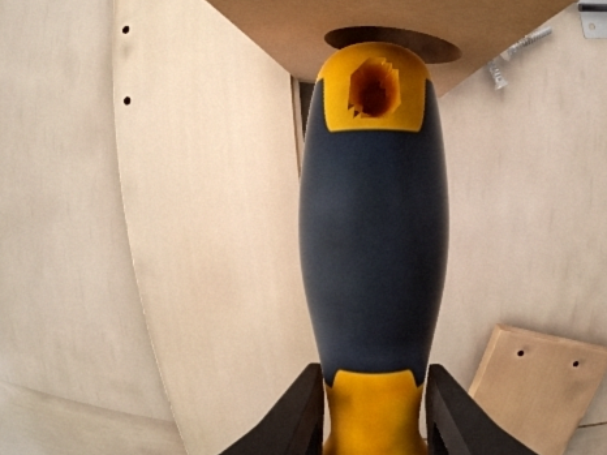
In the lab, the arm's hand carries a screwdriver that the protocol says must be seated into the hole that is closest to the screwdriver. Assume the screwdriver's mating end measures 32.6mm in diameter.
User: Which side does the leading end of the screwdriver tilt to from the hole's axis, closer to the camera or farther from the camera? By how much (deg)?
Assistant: Farther, 8°
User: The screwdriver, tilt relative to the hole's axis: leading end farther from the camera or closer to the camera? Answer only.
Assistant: Farther
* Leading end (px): (375, 49)
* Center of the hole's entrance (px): (393, 47)
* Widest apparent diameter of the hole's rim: 139 px
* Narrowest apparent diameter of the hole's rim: 34 px
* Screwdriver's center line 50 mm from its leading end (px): (373, 260)
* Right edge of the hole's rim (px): (462, 57)
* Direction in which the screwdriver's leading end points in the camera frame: [0.00, -1.00, -0.03]
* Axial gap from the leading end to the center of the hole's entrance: 1.0 mm
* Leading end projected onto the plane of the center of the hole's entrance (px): (375, 45)
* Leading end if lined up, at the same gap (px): (392, 51)
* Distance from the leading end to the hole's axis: 4.2 mm
